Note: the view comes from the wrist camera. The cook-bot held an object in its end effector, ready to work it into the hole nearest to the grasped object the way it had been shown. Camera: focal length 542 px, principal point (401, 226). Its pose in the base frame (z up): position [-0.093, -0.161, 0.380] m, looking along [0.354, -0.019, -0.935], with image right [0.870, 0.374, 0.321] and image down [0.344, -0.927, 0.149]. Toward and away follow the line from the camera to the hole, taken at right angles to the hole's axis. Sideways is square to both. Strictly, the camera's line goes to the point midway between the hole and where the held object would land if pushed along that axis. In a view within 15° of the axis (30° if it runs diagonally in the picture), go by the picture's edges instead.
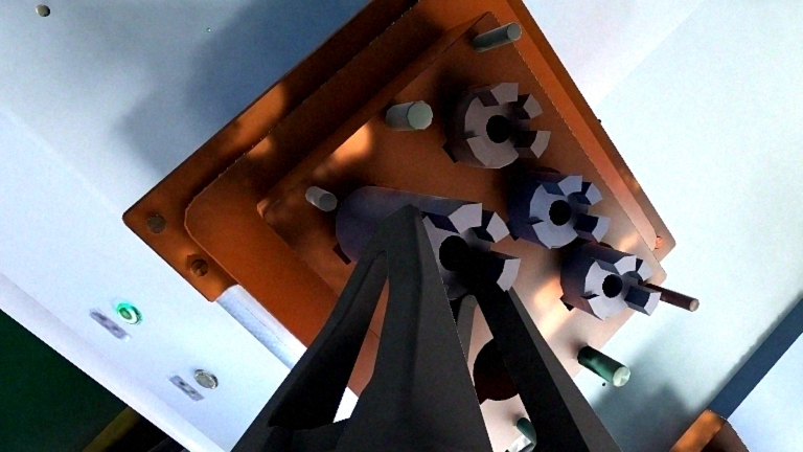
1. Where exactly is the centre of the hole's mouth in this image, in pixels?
(372, 226)
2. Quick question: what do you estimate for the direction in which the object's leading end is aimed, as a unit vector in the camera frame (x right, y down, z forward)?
[-0.49, -0.14, 0.86]
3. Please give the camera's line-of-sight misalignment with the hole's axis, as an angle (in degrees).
18
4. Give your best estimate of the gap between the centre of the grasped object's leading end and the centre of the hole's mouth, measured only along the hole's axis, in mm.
5
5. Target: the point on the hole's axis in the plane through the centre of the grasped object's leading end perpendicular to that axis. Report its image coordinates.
(376, 228)
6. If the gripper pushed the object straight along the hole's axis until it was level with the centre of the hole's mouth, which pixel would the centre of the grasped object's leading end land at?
(366, 223)
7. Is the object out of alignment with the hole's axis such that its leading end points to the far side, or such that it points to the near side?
near side
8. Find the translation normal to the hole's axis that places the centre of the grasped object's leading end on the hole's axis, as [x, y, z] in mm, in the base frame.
[2.6, -0.1, 0.0]
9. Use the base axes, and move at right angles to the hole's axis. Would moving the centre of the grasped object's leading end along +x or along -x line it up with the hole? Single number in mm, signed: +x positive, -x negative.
3
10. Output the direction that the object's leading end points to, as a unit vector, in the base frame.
[-0.17, -0.07, -0.98]
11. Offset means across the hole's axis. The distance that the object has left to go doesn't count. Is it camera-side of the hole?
Yes.
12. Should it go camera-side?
No.
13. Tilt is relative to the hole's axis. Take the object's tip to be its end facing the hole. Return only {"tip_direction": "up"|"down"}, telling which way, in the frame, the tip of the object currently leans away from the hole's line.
{"tip_direction": "down"}
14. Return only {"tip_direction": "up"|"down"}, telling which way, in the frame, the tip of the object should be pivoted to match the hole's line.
{"tip_direction": "up"}
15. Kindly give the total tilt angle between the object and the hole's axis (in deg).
10
